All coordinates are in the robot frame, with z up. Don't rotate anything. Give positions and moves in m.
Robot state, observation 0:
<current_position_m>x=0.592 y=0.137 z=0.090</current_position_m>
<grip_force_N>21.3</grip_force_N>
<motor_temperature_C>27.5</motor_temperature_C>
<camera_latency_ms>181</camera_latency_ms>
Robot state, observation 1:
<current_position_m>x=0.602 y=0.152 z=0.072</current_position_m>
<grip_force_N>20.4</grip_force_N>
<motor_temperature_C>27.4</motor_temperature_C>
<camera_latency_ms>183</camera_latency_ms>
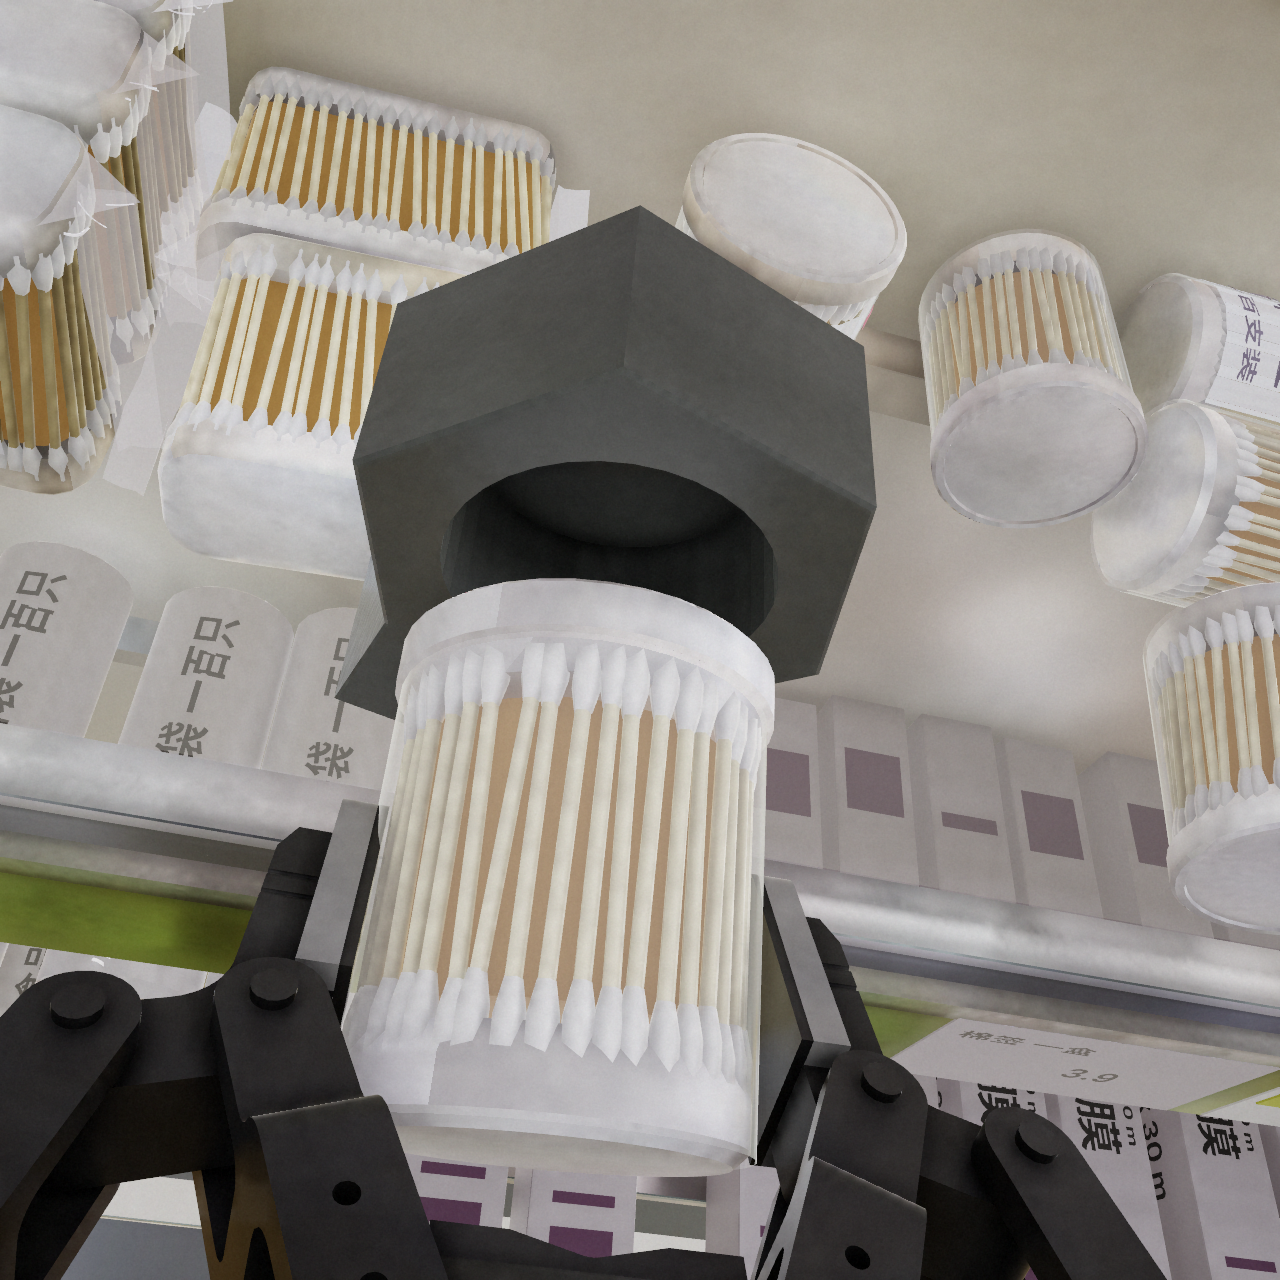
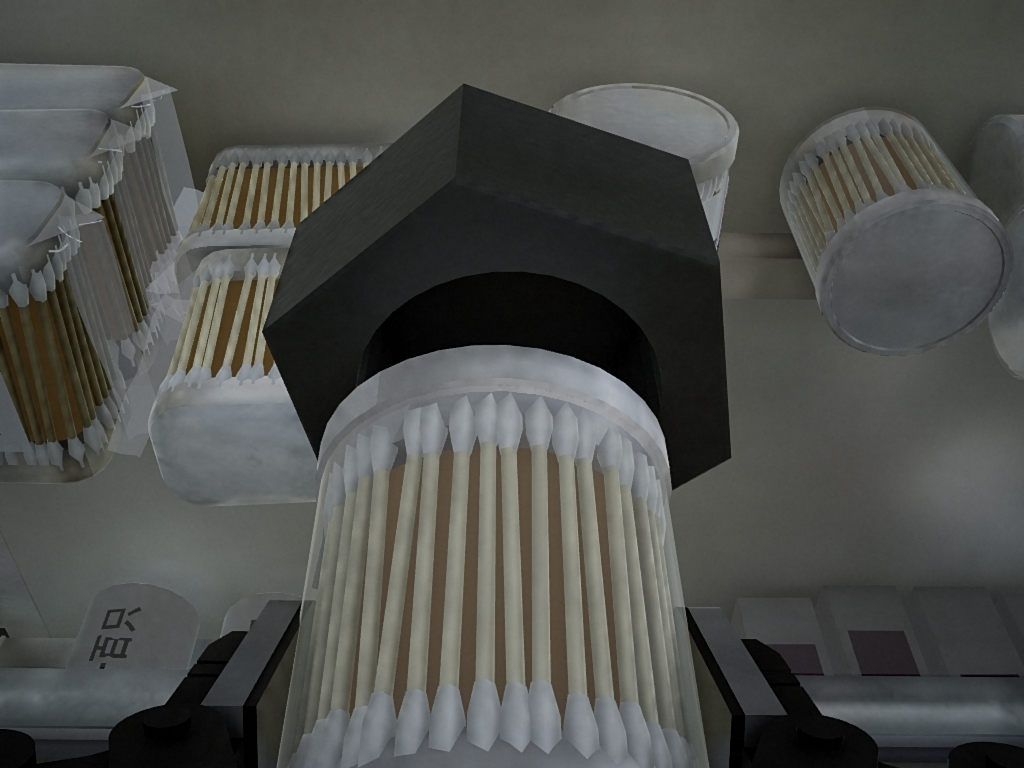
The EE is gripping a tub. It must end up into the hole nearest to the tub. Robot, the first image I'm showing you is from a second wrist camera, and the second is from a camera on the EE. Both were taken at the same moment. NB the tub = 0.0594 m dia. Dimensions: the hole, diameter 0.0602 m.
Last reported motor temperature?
27.4 C

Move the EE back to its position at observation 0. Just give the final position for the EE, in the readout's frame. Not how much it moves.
x=0.592 y=0.137 z=0.090

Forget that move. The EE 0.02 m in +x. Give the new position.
x=0.622 y=0.152 z=0.072
